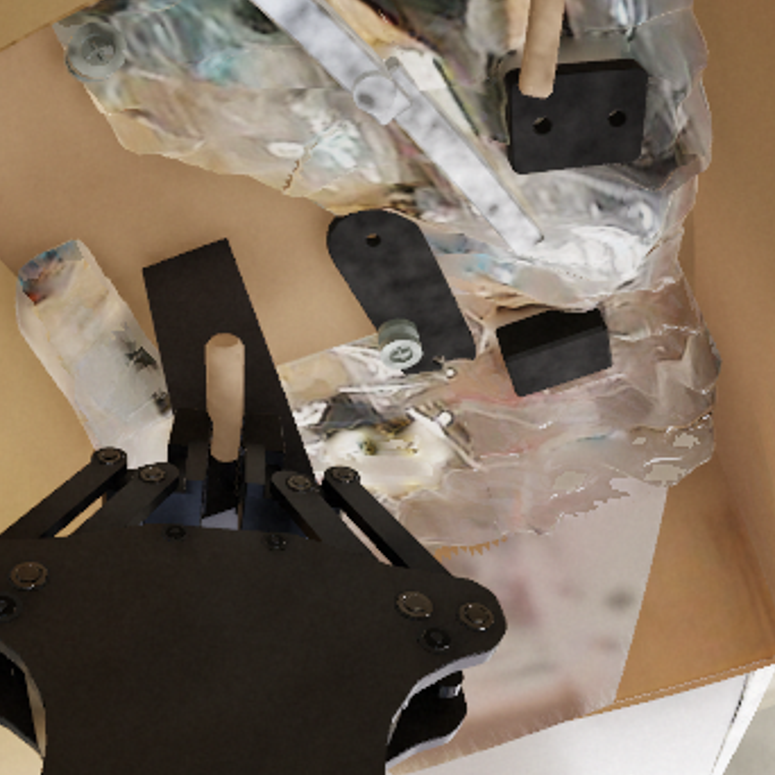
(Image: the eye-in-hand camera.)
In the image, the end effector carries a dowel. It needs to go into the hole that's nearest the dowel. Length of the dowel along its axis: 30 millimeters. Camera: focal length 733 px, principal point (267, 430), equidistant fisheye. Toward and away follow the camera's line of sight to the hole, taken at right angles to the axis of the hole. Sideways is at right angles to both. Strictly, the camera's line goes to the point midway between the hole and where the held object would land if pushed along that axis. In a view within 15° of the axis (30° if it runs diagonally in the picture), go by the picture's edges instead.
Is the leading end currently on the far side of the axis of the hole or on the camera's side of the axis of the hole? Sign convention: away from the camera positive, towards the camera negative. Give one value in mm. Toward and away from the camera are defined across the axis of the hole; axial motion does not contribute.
+0.5

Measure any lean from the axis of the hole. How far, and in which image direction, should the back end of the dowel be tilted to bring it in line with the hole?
19° to the left

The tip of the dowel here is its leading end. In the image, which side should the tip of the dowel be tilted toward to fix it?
Right

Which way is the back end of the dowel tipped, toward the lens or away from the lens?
Away from the lens

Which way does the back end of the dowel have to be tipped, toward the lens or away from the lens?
Toward the lens

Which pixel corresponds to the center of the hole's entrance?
(236, 476)

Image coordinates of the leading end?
(226, 453)

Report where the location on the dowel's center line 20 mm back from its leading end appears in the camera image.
(224, 380)

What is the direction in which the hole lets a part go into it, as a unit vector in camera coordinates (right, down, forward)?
[0.23, 0.58, 0.78]

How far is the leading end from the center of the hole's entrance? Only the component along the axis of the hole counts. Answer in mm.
9.0 mm

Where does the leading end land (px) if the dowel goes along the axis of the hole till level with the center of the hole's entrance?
(236, 474)

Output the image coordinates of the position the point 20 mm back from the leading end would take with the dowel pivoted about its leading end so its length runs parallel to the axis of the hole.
(200, 400)
